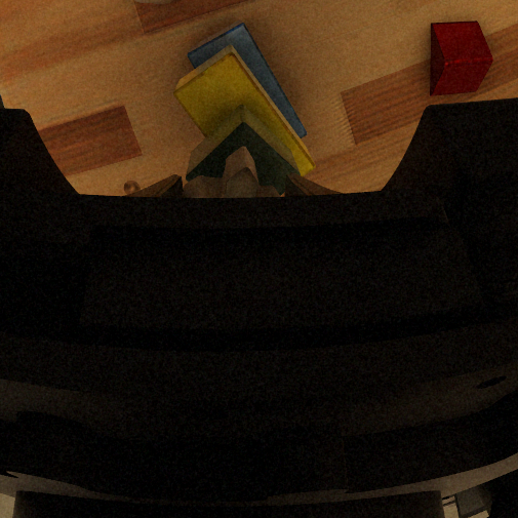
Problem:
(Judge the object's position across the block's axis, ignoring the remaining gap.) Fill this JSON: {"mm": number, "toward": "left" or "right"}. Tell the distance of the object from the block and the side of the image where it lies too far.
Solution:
{"mm": 3.8, "toward": "left"}
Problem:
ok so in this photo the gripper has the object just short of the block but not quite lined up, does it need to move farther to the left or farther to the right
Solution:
farther to the right
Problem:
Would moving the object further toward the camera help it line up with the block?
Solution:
Yes
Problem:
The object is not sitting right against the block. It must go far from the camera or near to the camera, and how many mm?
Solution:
Near to the camera, by 2.3 mm.
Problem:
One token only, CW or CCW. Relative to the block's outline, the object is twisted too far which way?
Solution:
CW
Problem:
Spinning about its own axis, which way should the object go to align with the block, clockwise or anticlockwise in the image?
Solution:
It should go anticlockwise.
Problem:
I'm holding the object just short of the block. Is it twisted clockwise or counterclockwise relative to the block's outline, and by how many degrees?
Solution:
Clockwise, 10 degrees.
